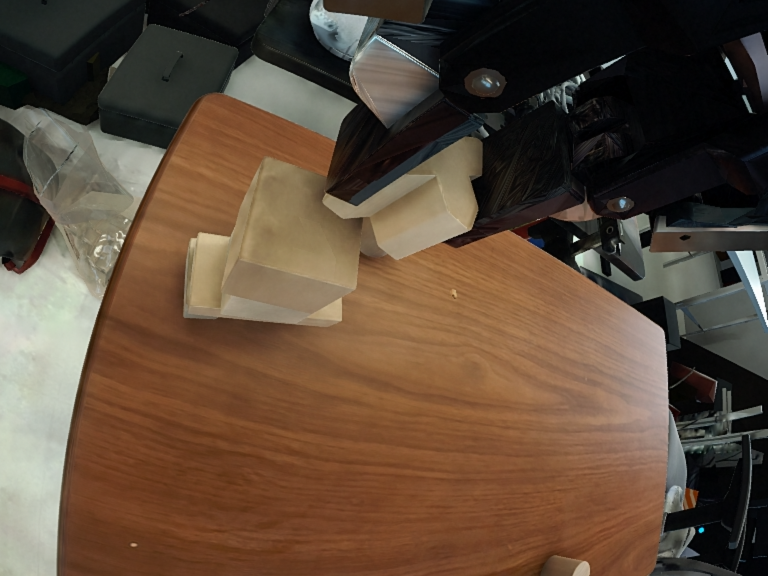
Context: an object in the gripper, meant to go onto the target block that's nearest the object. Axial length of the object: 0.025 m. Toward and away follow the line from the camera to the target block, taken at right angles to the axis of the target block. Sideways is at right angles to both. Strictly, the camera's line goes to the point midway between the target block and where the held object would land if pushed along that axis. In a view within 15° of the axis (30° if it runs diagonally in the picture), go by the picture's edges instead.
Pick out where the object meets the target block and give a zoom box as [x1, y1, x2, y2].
[130, 0, 530, 400]
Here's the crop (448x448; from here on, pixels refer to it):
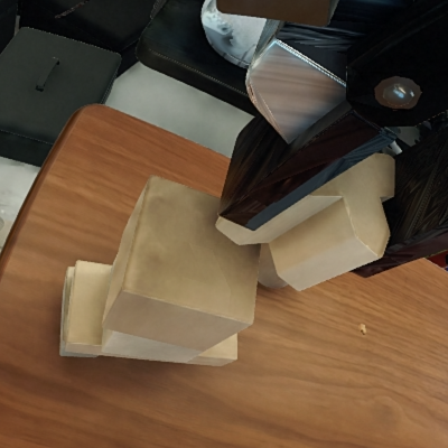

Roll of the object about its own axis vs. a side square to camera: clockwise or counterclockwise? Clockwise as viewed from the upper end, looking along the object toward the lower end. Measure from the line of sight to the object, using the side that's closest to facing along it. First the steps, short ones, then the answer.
Across its lower end, its midline runs from (238, 187) to (318, 252)
Square to the camera, that would run from (250, 177) to (309, 264)
So it's rolled about 21° counterclockwise
=> counterclockwise

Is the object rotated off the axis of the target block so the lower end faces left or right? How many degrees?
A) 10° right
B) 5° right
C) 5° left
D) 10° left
C

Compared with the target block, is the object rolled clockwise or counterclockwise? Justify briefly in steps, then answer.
Across its lower end, its midline runs from (238, 187) to (318, 252)
Matched to the target block, that would run from (233, 201) to (322, 238)
So it's rolled about 20° clockwise
=> clockwise

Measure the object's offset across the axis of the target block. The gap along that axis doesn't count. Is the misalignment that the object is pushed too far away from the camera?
Yes

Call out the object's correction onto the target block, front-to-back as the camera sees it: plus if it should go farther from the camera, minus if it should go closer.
-14.8 mm

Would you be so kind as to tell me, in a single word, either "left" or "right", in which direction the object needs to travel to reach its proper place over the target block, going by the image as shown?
left

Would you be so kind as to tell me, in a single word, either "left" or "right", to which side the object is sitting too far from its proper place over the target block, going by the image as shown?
right

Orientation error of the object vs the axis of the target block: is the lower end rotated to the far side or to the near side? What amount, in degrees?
2° to the far side

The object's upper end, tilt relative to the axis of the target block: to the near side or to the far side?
near side

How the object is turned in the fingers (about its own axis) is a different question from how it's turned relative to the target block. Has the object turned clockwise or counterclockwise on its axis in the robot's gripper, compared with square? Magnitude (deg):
18° clockwise

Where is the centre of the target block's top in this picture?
(200, 246)

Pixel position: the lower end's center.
(279, 220)

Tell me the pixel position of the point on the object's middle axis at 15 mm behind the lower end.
(321, 193)

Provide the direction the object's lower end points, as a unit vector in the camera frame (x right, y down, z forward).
[-0.55, 0.18, 0.82]

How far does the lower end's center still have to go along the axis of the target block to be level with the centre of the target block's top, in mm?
7.2 mm

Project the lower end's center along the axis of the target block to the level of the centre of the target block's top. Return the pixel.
(264, 234)
